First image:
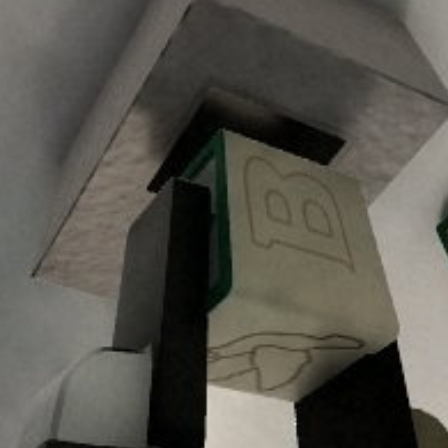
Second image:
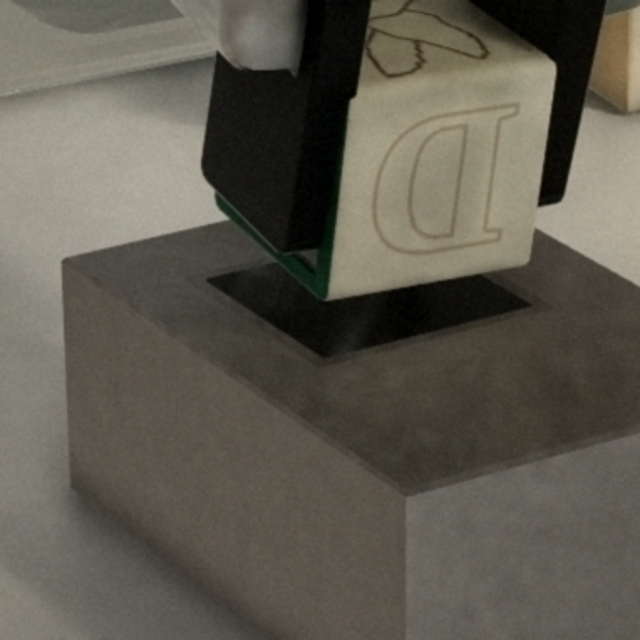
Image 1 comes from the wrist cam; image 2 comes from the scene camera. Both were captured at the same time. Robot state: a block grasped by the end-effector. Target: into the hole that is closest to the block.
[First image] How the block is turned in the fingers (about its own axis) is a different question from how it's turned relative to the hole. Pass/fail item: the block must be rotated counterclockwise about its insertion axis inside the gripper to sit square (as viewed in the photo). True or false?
True

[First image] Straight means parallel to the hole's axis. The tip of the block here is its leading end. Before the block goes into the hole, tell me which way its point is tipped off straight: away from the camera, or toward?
Toward

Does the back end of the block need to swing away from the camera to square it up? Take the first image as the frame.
No

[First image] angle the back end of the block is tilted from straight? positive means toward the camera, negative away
-7°

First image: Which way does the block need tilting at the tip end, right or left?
Left

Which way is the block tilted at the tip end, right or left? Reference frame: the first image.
Right

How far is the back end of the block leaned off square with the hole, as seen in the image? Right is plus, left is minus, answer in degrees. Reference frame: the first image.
-2°

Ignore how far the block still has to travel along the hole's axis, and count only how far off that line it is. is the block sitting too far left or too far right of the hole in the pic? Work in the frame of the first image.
too far right
